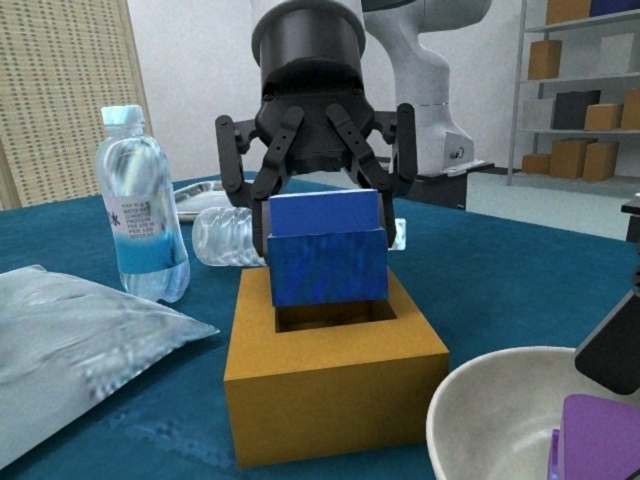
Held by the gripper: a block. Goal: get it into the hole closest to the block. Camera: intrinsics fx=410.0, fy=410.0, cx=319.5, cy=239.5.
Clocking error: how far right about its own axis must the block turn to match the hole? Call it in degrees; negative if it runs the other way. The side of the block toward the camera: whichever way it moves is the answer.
+5
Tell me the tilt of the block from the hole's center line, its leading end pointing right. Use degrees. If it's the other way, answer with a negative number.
0
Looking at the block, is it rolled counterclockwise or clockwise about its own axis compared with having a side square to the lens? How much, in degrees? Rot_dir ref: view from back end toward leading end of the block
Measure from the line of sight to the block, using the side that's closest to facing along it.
Counterclockwise, 1°
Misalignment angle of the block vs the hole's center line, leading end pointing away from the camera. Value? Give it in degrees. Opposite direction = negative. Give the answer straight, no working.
-11
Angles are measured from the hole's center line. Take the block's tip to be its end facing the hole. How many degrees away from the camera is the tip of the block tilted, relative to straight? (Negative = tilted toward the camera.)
-11°
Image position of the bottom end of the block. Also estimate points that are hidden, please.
[328, 287]
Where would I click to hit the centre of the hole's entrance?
[329, 298]
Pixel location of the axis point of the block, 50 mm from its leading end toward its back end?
[322, 205]
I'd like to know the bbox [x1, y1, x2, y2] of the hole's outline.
[274, 271, 398, 333]
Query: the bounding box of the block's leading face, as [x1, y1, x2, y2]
[272, 273, 389, 307]
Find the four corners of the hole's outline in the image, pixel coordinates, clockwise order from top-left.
[274, 281], [370, 271], [398, 318], [275, 333]
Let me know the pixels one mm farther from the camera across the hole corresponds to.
0.7
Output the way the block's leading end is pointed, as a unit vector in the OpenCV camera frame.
[0.07, 0.99, 0.14]
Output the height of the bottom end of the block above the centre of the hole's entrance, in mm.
6 mm
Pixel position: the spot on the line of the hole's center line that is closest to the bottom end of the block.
[328, 288]
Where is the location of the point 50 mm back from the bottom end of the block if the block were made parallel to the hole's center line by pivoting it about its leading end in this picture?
[323, 208]
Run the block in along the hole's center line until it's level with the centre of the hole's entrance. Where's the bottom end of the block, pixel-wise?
[329, 297]
